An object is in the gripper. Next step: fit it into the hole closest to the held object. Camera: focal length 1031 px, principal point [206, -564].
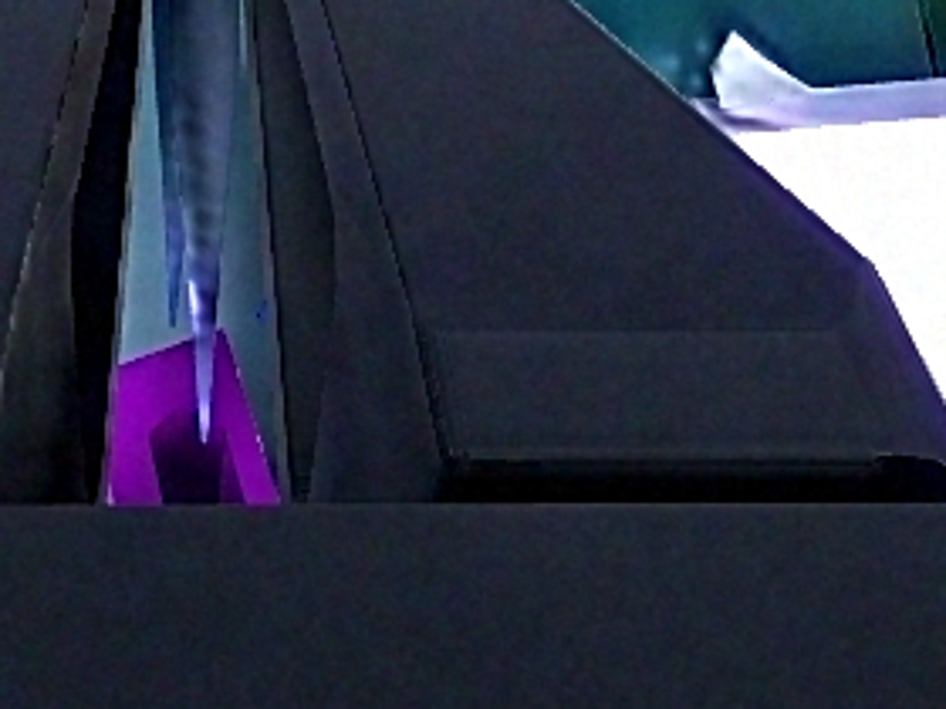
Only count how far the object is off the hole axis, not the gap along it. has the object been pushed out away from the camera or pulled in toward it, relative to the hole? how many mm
pushed out away from the camera, 5.9 mm
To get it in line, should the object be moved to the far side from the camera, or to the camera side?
To the camera side, 5.9 mm.
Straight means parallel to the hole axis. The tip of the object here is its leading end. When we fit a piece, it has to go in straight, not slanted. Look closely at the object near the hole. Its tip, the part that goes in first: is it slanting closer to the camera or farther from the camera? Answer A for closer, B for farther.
A
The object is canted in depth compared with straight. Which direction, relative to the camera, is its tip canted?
Toward the camera
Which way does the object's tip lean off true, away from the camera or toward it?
Toward
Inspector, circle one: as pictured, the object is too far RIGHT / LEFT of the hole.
Left
